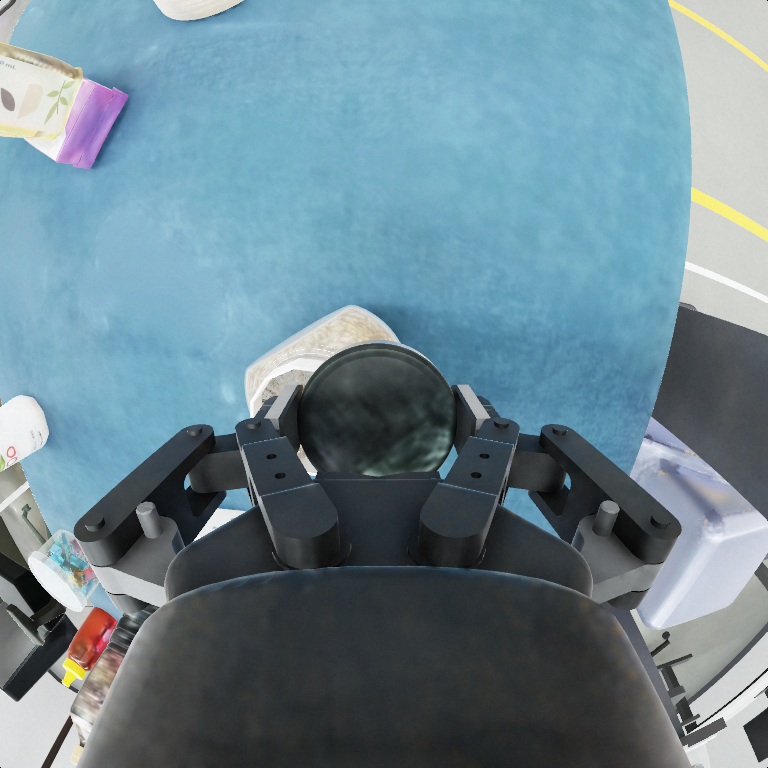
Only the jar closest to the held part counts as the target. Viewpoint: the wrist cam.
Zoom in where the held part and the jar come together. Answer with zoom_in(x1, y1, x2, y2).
zoom_in(150, 220, 590, 660)
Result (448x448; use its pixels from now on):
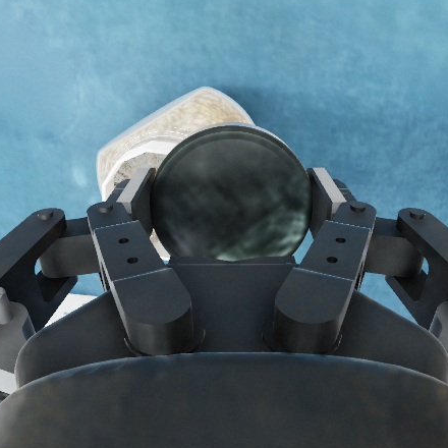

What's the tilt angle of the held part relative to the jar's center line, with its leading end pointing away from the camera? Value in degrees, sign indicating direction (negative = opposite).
+9

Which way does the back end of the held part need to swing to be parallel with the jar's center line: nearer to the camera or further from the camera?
further

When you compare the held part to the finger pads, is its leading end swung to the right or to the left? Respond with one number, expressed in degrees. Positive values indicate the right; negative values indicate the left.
0

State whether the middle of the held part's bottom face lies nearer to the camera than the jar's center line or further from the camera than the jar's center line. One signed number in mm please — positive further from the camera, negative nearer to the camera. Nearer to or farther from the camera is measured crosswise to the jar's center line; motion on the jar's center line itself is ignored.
-19.8

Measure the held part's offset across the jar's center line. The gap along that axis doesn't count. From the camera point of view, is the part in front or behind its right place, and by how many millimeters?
In front, 19.8 mm

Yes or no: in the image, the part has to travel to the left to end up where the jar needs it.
Yes

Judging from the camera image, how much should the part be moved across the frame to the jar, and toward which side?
27.7 mm toward the left
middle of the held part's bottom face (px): (231, 198)
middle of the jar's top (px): (159, 208)
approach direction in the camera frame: [0.04, -0.35, 0.94]
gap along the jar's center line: 6.2 mm
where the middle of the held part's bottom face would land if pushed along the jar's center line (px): (232, 191)
